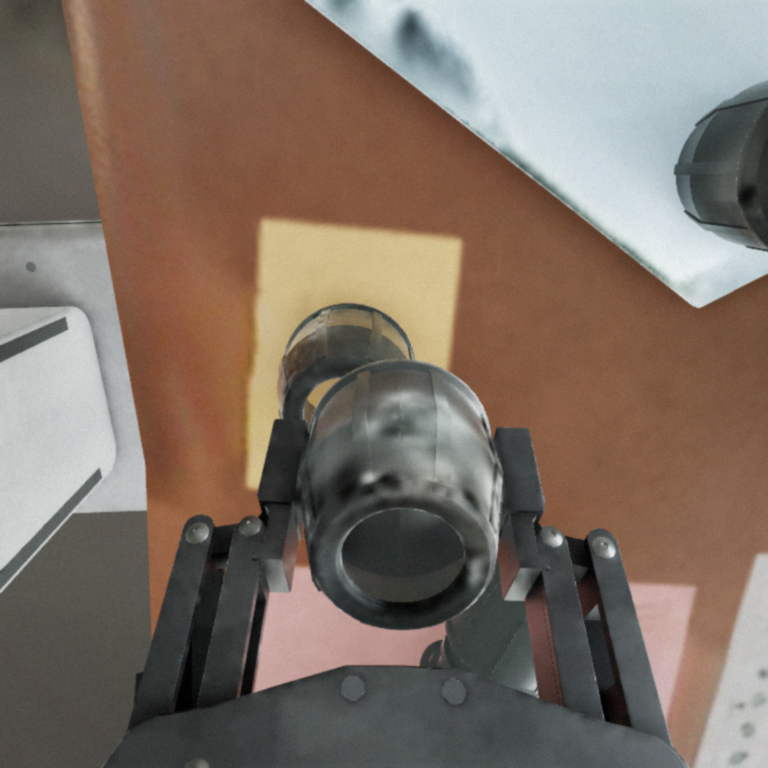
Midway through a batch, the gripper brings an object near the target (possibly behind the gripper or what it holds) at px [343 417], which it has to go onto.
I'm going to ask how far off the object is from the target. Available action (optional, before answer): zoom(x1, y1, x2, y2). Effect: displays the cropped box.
zoom(210, 240, 620, 650)
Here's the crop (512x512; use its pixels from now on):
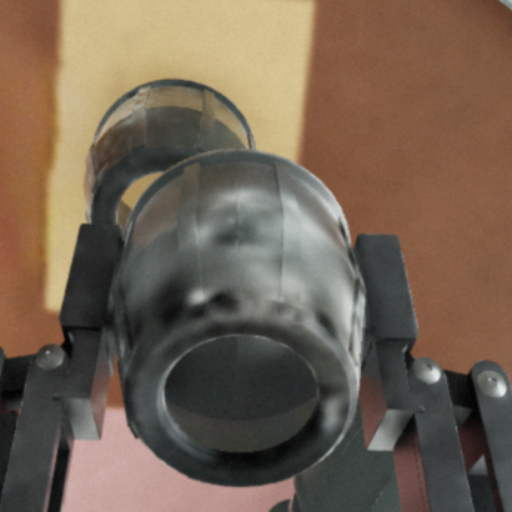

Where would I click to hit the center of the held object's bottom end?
(236, 253)

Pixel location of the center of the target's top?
(167, 222)

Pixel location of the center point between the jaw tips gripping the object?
(238, 272)

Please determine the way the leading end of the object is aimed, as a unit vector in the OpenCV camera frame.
[0.01, -0.38, 0.92]

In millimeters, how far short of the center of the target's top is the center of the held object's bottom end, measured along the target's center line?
13.3 mm

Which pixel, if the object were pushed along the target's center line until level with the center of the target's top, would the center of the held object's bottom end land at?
(233, 227)

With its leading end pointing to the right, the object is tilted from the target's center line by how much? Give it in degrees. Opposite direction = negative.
+1.7

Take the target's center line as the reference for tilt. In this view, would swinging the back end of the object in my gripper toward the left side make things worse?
Yes

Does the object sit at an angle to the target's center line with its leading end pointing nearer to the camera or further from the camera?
nearer

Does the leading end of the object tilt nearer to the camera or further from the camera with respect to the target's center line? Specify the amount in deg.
nearer, 3.0°

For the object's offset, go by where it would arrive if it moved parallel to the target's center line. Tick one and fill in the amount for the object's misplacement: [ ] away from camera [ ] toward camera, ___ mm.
Away from camera, 1.3 mm

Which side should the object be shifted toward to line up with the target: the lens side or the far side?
the lens side

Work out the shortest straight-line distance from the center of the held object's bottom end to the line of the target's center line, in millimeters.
15.0 mm
